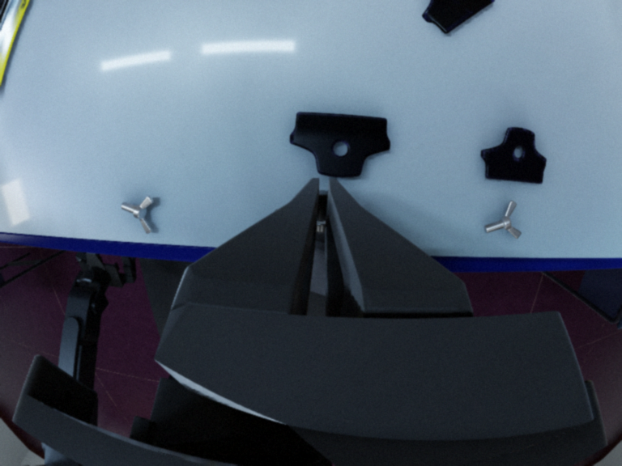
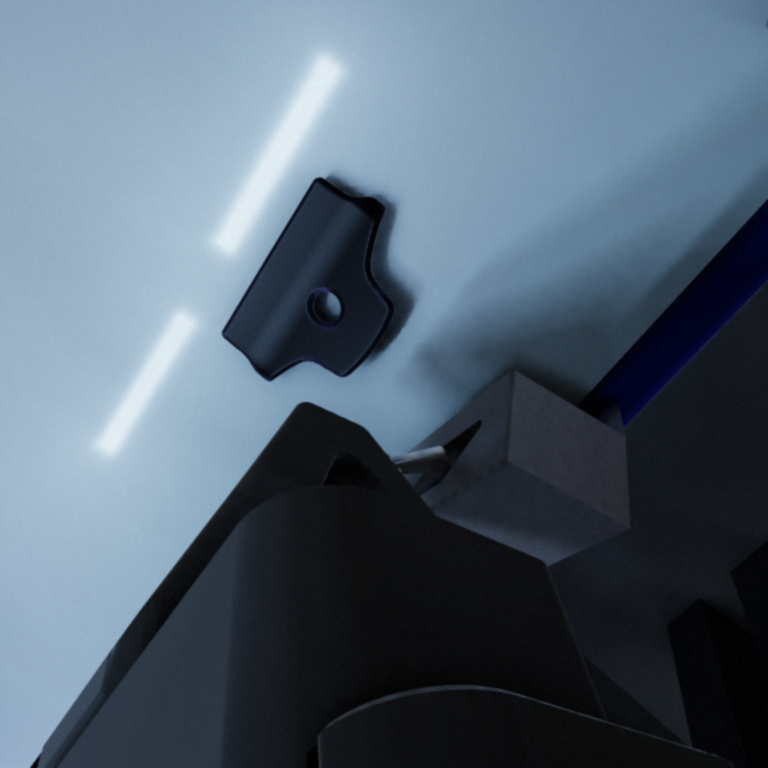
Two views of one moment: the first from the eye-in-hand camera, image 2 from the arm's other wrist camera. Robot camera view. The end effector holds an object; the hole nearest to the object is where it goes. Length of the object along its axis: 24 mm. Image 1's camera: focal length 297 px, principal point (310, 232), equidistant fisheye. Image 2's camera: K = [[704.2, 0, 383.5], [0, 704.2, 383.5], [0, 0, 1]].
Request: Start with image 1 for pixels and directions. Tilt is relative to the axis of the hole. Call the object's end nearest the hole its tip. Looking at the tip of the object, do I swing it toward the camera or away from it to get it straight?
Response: Away
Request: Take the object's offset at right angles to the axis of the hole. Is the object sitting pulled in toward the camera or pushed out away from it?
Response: Pulled in toward the camera, 3.9 mm.
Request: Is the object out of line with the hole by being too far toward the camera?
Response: Yes
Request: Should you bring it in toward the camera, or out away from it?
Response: Out away from it
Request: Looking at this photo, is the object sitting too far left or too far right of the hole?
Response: It's sitting too far left.
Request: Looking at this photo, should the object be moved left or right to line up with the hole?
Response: It should be moved right.
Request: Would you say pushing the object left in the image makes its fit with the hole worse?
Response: Yes
